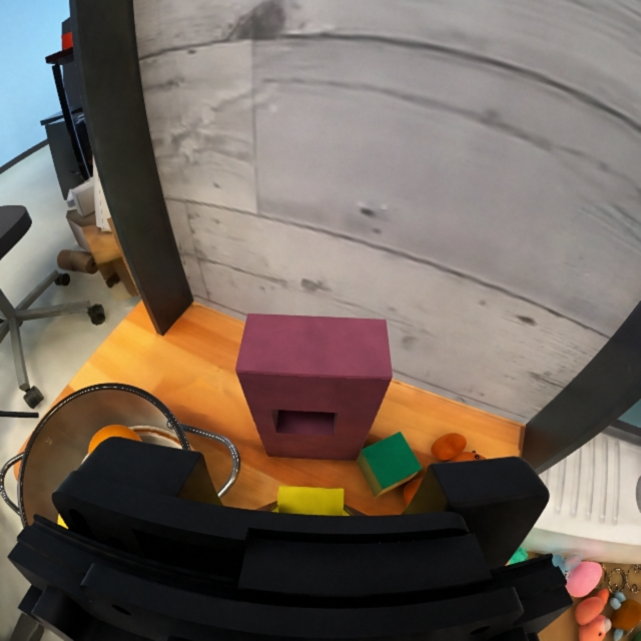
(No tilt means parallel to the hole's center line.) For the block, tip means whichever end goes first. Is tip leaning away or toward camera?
toward

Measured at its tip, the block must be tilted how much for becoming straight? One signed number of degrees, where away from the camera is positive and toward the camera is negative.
+6°

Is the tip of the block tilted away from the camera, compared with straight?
No

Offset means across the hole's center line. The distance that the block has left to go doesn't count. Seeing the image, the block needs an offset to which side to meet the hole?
The left

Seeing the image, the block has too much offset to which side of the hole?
The right

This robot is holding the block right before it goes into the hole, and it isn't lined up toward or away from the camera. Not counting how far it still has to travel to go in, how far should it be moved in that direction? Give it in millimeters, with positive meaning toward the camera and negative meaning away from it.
+2.3 mm
